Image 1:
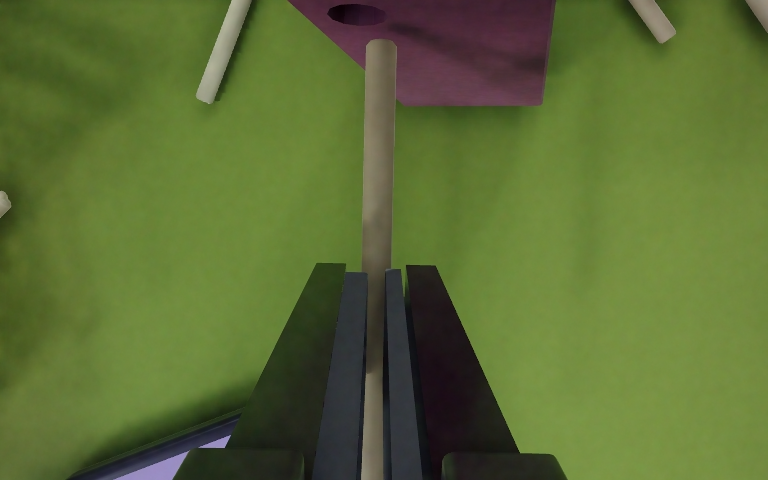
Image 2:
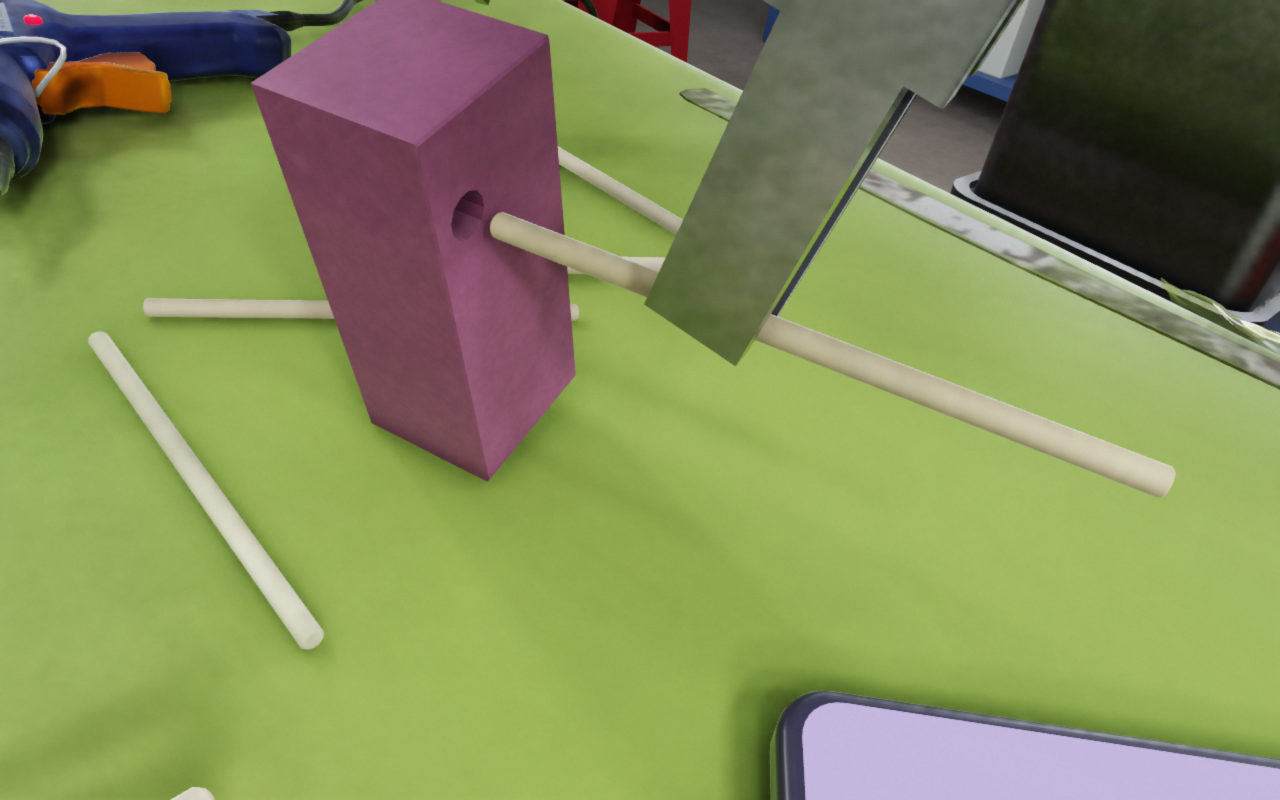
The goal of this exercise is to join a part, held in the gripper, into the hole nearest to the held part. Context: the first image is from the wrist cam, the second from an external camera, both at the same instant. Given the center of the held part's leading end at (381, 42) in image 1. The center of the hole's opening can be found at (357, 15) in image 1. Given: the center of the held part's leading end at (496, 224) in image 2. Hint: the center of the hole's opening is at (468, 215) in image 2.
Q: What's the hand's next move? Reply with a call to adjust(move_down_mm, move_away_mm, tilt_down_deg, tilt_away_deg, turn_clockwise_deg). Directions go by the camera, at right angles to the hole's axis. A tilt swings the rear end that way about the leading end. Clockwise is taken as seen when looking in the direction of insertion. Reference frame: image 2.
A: adjust(0.4, -3.6, 0, -1, 0)
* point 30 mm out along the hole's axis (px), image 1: (348, 241)
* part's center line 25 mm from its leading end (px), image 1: (377, 226)
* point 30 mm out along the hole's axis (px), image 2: (638, 283)
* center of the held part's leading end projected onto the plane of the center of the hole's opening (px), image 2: (480, 218)
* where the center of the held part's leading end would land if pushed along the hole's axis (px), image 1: (382, 20)
